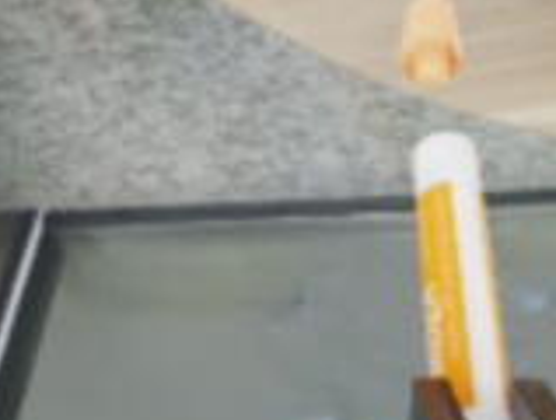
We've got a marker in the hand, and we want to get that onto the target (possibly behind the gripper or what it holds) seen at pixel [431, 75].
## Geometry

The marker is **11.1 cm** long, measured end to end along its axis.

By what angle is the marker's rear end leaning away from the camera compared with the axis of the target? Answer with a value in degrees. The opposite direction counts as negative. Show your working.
If it were straight, the marker would be seen about 49° from end-on
It's seen about 48° from end-on
Its rear end leans 49 - 48 = 1° nearer to the camera, so its leading end points further from the camera
Answer: -1
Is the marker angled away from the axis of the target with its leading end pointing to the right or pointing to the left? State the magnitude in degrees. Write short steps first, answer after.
Leading end at (444, 153)
50 mm back along its center line: (461, 306)
If it were straight, that would be at (448, 308)
The difference has a component of 12.7 px to the right
At about 4.14 px/mm, that's 12.7 / 4.14 = 3.1 mm
Its rear end leans asin(3.1 / 50) = 4° that way, so its leading end points to the left
Answer: 4° left
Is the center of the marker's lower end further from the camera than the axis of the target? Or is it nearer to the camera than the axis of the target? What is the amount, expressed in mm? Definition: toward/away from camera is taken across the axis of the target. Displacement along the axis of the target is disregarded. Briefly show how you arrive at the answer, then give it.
Leading end at (444, 153), target at (431, 75)
Gap along the axis ≈ 33.8 mm
Pushed straight on, it lands at (441, 68)
Its miss has a component of 5.7 px nearer to the camera
Scale that way ≈ 2.47 px/mm
Offset = 5.7 / 2.47 = 2.3 mm
Answer: 2.3 mm nearer
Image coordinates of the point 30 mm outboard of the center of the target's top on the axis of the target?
(432, 149)
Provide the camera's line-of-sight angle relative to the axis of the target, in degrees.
43
